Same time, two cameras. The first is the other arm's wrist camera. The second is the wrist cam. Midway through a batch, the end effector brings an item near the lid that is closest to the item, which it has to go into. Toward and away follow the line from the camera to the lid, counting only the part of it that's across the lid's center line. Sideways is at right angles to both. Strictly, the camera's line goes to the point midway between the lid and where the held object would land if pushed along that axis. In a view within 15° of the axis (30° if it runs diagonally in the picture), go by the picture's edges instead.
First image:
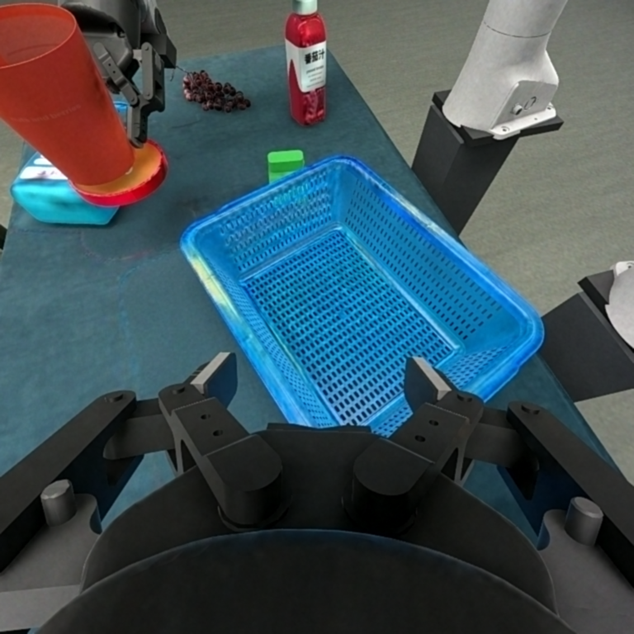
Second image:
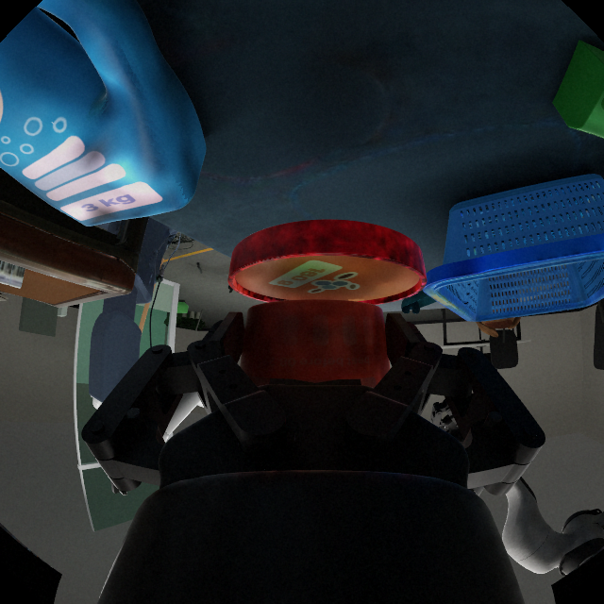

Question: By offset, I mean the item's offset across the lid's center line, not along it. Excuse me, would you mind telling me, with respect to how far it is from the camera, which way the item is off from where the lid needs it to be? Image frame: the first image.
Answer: Too near the camera
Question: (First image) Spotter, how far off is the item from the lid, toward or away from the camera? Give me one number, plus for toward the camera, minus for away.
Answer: +3.4 mm
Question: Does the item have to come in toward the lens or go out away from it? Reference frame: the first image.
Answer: out
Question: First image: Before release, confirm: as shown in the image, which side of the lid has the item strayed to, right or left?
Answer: Left
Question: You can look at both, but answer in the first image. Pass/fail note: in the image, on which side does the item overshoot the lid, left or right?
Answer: Left
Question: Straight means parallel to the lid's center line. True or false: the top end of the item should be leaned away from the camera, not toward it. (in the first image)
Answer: True
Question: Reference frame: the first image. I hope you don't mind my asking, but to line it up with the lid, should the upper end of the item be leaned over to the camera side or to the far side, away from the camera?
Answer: Far side
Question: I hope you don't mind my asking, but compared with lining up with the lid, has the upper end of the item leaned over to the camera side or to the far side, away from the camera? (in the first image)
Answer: Camera side
